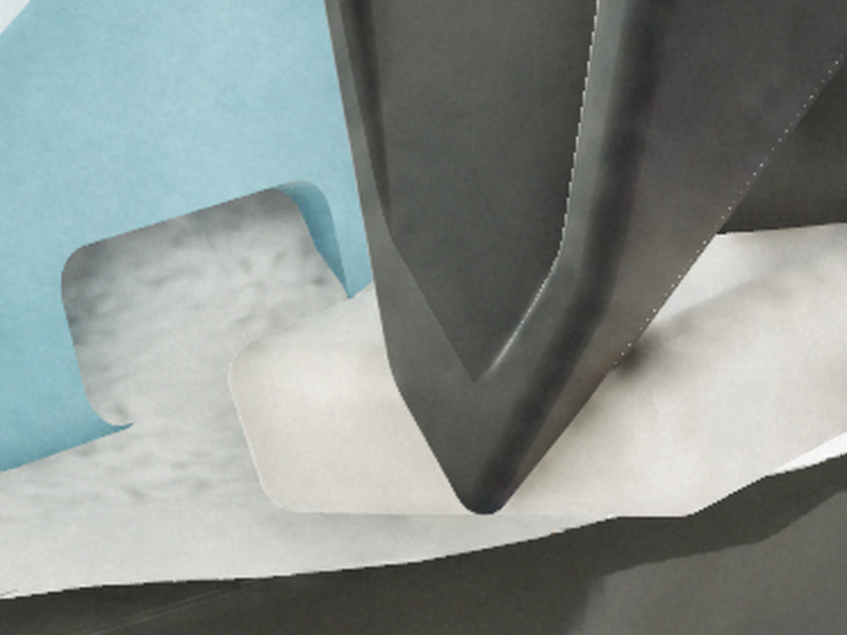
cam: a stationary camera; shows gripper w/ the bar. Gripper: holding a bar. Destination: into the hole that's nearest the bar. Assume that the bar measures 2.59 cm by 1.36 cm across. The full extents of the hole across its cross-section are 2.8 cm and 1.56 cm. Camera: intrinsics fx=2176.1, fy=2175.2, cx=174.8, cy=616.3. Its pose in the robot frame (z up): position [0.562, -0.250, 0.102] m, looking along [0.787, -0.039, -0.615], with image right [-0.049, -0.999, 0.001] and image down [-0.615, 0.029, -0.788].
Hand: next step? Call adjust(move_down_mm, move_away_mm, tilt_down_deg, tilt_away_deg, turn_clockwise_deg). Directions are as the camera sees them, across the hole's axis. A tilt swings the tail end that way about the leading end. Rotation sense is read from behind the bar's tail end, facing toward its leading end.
adjust(-6.3, -1.1, 2, -1, 3)
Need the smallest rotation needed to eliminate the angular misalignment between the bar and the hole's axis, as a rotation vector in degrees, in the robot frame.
[1, -2, -1]
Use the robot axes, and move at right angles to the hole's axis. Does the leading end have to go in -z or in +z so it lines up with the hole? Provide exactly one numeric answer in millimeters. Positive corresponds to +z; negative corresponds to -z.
5.7
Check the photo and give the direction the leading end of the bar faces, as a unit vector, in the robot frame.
[0.75, 0.46, -0.48]
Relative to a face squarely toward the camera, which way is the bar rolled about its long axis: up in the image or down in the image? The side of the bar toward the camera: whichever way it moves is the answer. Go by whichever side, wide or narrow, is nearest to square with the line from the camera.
down
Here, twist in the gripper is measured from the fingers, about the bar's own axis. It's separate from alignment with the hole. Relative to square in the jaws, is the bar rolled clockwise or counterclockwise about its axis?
counterclockwise
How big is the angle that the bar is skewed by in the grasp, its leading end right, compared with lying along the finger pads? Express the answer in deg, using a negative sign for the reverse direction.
-3
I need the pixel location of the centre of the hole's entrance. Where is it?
(211,300)
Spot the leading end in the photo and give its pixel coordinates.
(360,378)
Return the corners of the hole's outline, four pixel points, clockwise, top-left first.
(49,256), (321,171), (360,342), (96,435)
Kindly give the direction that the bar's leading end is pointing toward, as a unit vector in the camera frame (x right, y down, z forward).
[-0.49, -0.07, 0.87]
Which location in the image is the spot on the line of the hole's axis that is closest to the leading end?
(350,297)
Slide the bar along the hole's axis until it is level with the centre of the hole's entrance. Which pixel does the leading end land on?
(221,373)
